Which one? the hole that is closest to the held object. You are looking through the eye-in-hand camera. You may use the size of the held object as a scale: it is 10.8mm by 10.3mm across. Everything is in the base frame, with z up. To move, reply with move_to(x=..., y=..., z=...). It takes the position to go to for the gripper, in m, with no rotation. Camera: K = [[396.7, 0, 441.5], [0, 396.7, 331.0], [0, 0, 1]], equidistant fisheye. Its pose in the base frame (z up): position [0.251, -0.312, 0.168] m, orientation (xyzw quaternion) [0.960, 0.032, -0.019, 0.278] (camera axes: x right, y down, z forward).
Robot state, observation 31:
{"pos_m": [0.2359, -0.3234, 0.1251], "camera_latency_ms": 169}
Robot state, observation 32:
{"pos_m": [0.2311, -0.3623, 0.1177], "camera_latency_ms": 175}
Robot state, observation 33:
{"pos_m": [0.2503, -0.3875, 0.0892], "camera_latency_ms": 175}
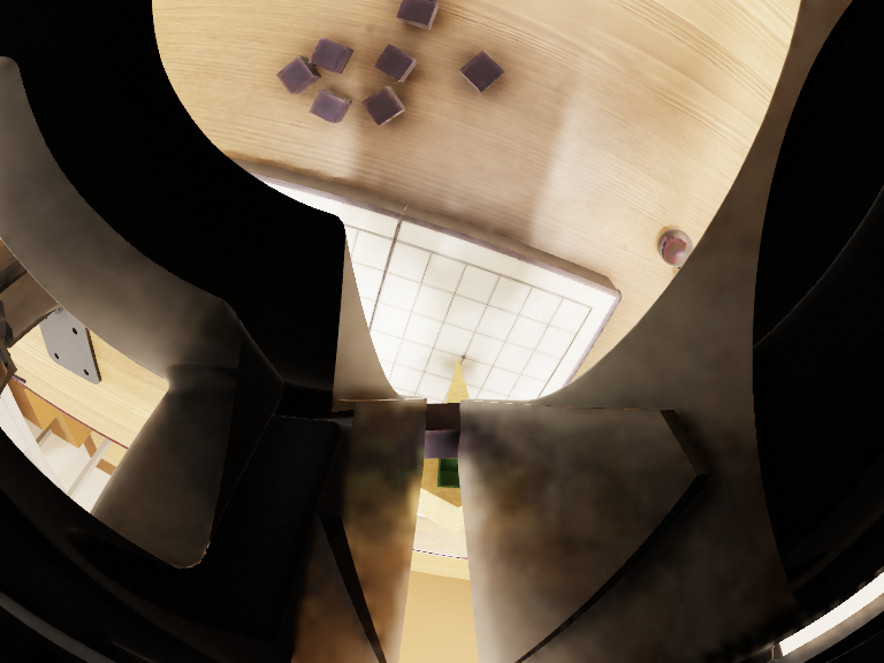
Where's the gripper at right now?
[0.2503, -0.3875, 0.0892]
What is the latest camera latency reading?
175 ms
